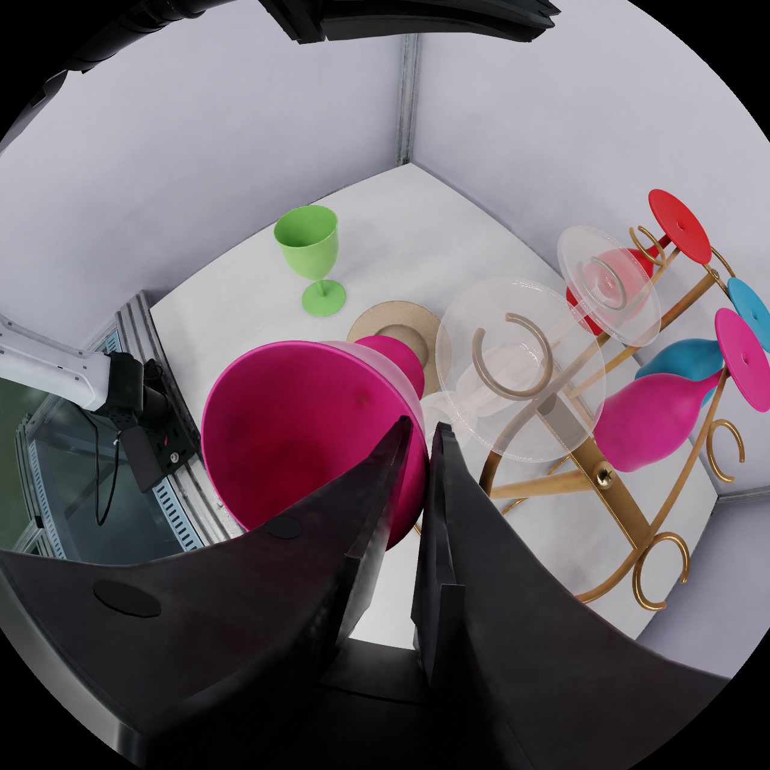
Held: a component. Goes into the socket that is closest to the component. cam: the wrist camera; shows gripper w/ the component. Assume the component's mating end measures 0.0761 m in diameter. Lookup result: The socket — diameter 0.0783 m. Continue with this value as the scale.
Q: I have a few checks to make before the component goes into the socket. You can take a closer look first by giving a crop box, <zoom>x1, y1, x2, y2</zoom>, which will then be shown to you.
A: <zoom>180, 210, 510, 540</zoom>
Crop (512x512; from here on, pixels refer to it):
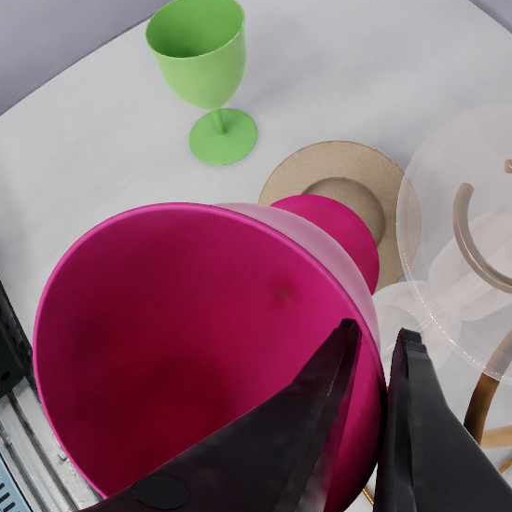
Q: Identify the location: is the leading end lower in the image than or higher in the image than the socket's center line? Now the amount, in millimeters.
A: 0.7 mm higher
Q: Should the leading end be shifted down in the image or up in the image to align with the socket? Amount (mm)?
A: 0.7 mm down
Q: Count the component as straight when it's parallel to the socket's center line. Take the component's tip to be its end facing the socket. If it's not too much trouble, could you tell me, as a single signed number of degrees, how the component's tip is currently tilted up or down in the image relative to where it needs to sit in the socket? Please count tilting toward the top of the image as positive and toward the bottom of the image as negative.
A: -4°
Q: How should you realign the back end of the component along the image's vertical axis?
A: Tilt it down
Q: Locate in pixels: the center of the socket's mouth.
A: (337, 224)
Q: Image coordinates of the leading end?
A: (307, 266)
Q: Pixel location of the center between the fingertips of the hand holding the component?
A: (384, 328)
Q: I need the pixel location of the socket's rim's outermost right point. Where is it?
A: (385, 226)
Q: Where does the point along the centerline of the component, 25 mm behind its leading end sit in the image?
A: (299, 274)
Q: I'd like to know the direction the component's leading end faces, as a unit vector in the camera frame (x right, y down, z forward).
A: [0.14, -0.18, 0.97]
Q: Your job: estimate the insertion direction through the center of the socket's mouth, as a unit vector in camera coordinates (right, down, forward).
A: [0.14, -0.25, 0.96]
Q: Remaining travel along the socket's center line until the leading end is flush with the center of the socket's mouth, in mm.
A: Unclear when looking along the axis: roughly 124 to 165 mm. A side view would help.
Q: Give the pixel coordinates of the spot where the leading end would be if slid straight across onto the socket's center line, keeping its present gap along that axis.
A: (311, 267)
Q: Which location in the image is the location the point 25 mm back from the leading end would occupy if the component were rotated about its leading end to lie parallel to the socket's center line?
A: (299, 278)
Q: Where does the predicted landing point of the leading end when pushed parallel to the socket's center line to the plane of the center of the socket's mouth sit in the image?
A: (334, 223)
